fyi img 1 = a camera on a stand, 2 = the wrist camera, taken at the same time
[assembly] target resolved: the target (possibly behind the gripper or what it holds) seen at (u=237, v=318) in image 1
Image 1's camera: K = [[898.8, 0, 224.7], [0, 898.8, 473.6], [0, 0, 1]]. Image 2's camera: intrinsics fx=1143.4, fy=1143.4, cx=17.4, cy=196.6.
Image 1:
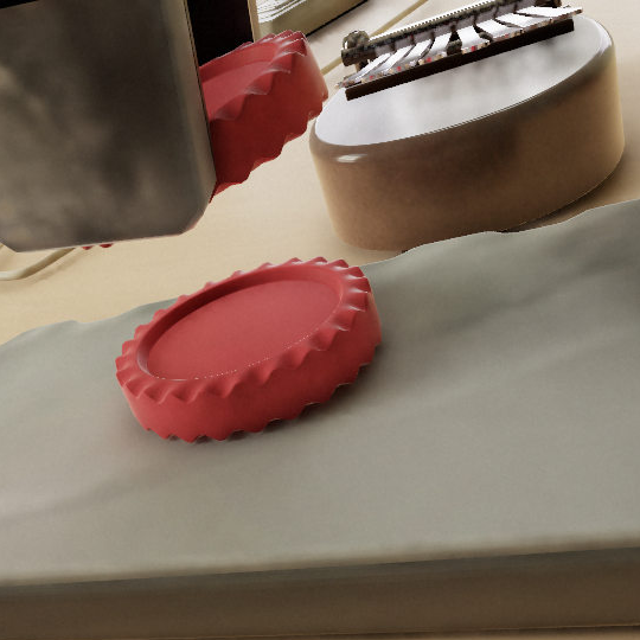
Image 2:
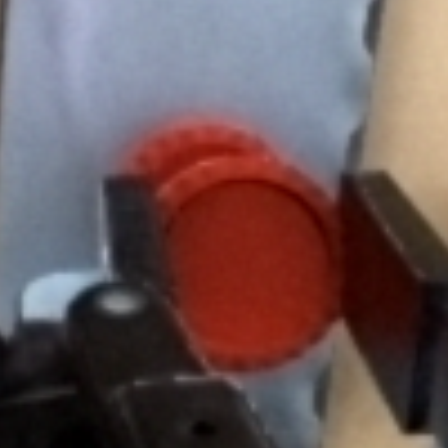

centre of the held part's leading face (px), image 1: (195, 165)
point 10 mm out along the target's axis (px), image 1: (208, 241)
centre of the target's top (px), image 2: (206, 221)
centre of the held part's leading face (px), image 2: (237, 260)
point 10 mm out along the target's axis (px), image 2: (219, 237)
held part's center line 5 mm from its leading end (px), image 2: (243, 265)
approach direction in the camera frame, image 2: [-0.04, -0.23, 0.97]
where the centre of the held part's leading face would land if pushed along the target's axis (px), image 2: (212, 228)
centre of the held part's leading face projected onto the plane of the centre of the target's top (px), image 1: (249, 312)

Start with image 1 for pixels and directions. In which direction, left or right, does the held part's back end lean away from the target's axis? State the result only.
left

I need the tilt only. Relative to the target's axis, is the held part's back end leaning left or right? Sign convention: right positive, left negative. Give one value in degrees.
-8.8

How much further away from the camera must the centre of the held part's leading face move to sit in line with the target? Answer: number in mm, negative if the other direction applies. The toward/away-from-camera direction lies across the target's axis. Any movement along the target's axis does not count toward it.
-1

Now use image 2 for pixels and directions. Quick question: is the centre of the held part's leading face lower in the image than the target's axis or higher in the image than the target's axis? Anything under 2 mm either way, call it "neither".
neither

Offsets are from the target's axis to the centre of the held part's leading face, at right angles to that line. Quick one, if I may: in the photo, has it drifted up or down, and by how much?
Down, 1 mm
